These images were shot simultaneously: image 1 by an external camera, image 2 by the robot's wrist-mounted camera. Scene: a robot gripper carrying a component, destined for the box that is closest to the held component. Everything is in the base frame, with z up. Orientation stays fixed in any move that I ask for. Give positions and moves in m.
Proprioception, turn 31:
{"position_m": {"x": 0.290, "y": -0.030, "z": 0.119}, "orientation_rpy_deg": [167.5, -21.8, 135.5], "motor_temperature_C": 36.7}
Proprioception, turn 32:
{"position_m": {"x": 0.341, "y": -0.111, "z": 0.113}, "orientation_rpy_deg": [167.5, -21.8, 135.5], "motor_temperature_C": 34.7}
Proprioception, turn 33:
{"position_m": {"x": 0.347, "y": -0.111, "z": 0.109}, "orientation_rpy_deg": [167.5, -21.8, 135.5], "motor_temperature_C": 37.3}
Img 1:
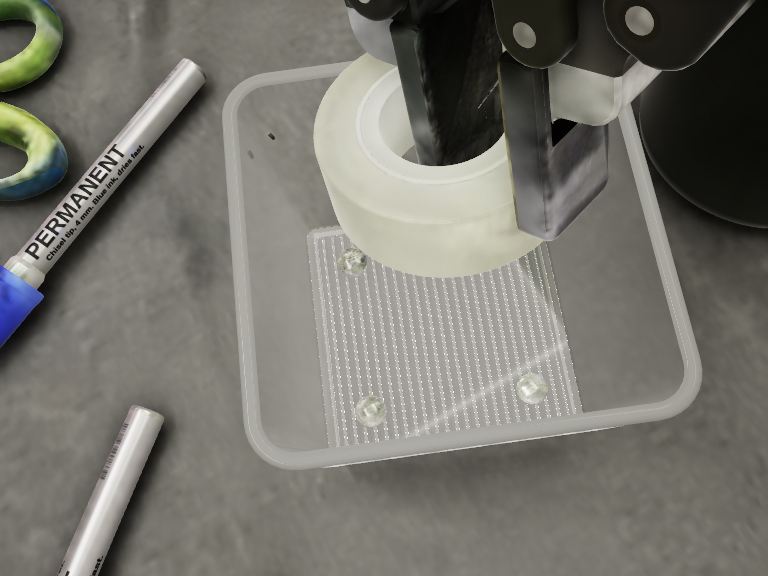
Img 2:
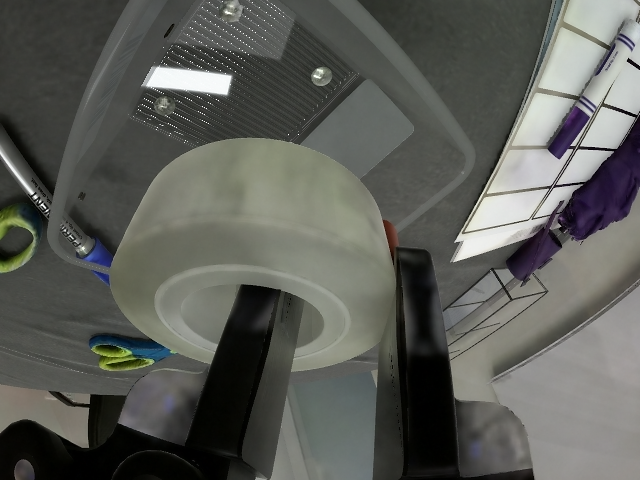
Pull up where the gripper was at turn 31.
{"x": 0.290, "y": -0.030, "z": 0.119}

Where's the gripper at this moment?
{"x": 0.347, "y": -0.111, "z": 0.109}
